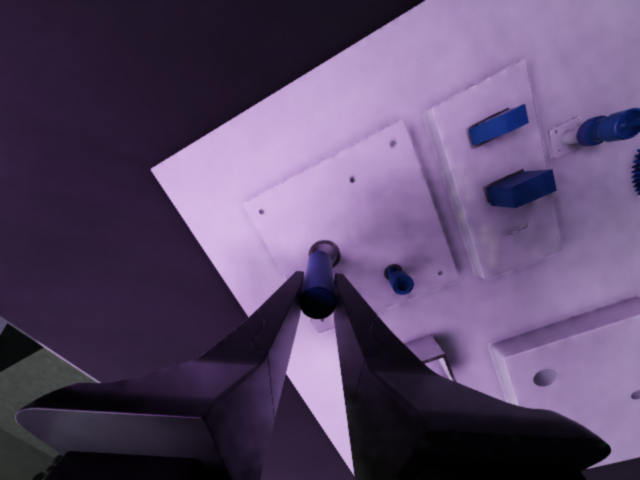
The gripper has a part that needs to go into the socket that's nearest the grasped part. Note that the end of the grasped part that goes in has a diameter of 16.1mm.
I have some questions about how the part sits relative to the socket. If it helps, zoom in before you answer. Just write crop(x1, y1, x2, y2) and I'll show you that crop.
crop(270, 230, 370, 330)
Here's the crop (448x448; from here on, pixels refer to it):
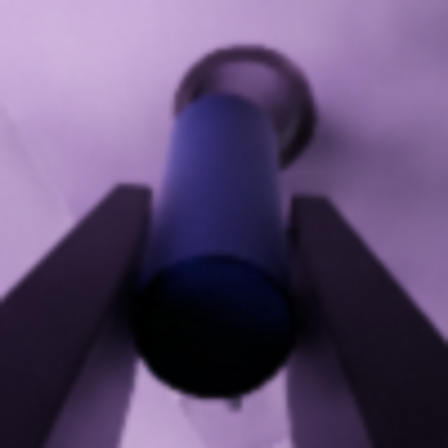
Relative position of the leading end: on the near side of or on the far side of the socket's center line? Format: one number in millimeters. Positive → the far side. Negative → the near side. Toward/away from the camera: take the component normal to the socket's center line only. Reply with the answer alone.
3.6
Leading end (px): (222, 141)
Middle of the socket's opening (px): (243, 115)
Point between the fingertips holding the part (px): (207, 226)
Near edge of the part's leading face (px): (226, 91)
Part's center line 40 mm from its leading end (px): (217, 280)
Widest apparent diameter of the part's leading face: 106 px
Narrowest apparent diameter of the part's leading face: 99 px
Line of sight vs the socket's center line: 20°
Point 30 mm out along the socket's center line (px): (240, 200)
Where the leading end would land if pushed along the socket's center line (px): (223, 135)
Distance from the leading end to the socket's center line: 4.6 mm
